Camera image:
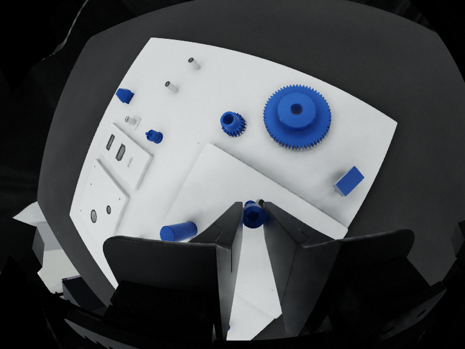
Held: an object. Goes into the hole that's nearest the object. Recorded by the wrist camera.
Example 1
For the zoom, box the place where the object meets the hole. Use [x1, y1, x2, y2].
[200, 160, 300, 260]
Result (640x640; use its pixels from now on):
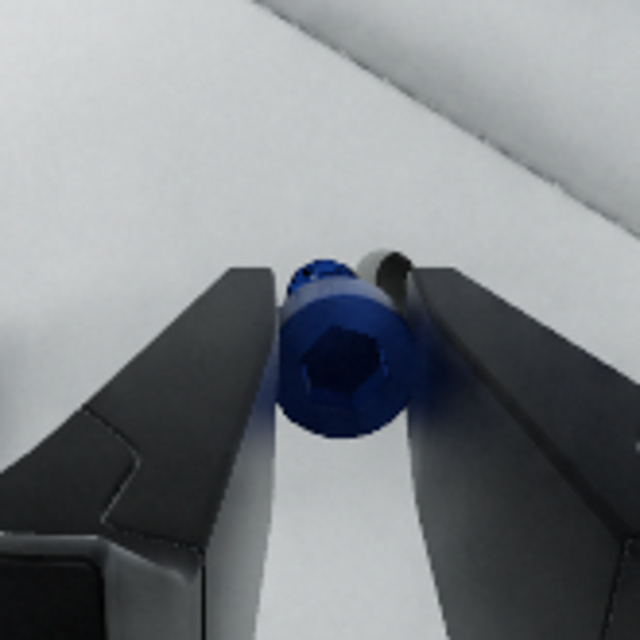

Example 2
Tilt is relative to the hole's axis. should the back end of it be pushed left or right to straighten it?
left

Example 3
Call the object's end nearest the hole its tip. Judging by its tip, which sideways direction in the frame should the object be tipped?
Right

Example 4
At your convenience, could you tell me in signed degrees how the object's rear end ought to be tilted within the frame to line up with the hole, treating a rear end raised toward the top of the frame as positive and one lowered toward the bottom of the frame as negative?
+10°

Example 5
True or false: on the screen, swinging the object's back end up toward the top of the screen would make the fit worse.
False
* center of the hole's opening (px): x=384, y=284
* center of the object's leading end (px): x=324, y=295
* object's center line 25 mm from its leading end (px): x=341, y=357
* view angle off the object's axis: 13°
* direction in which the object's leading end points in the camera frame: [0.03, -0.06, 1.00]
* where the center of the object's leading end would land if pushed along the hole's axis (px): x=388, y=283
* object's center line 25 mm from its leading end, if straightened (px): x=249, y=309
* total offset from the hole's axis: 0 mm
